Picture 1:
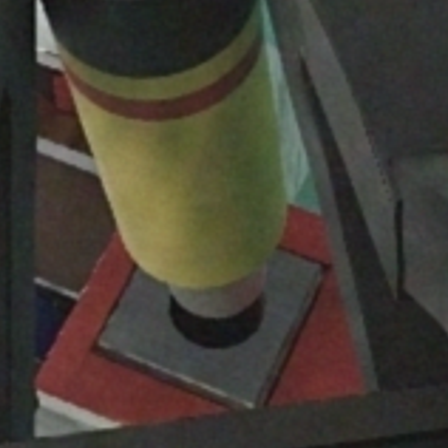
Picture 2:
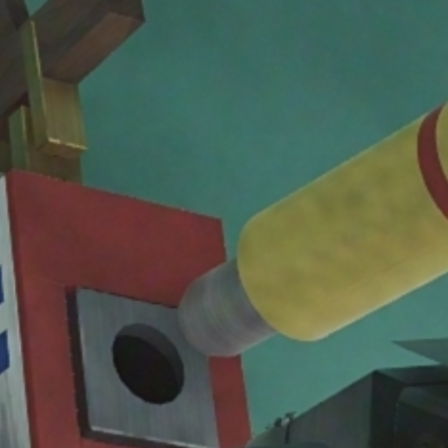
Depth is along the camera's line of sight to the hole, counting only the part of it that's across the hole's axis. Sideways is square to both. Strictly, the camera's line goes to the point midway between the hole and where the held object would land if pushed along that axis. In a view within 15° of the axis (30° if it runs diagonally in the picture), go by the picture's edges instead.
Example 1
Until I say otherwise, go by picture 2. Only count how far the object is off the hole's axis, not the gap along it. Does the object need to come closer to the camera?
Yes.
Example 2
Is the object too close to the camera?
No.
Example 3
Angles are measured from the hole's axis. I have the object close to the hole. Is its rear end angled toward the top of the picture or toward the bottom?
Bottom
